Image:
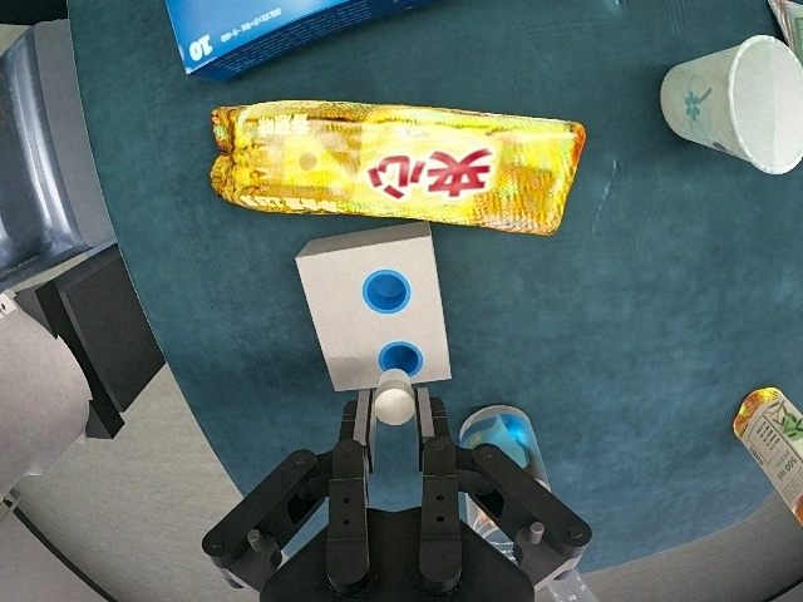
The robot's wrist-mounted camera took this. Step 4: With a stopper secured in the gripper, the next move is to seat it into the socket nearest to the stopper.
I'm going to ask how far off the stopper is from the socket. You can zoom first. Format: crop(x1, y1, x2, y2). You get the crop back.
crop(320, 270, 480, 430)
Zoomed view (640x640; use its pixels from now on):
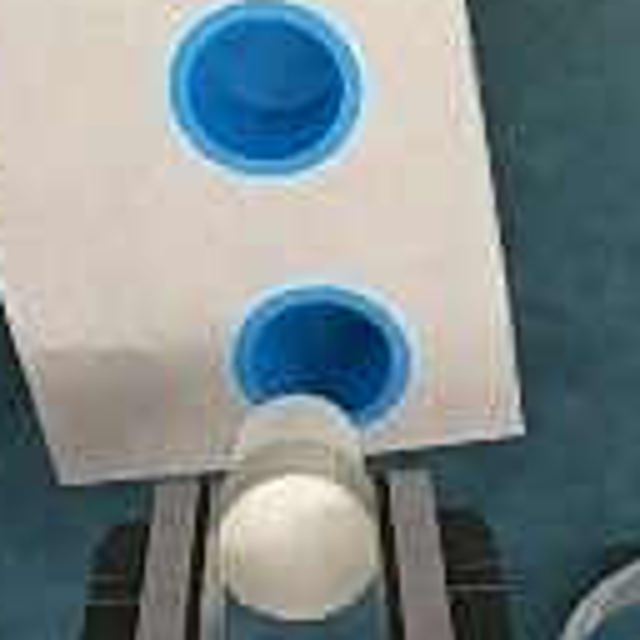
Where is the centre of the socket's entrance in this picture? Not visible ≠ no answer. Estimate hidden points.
(321, 362)
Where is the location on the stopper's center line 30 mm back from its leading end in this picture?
(297, 552)
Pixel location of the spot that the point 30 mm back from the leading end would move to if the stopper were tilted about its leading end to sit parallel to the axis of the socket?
(283, 588)
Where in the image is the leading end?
(297, 445)
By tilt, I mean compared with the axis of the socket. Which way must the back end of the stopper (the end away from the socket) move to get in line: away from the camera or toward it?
Away from the camera
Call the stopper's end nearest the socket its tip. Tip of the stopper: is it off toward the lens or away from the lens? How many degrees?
Away from the lens, 11°
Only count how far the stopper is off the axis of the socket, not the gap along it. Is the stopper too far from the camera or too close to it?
Too close to the camera, by 6 mm.
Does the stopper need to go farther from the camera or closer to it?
Farther from the camera, by 6 mm.
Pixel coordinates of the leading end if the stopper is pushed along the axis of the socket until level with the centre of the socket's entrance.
(308, 326)
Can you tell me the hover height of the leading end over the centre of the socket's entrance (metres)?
0.031 m
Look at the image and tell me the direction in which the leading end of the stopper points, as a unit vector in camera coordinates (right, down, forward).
[-0.01, -0.25, 0.97]
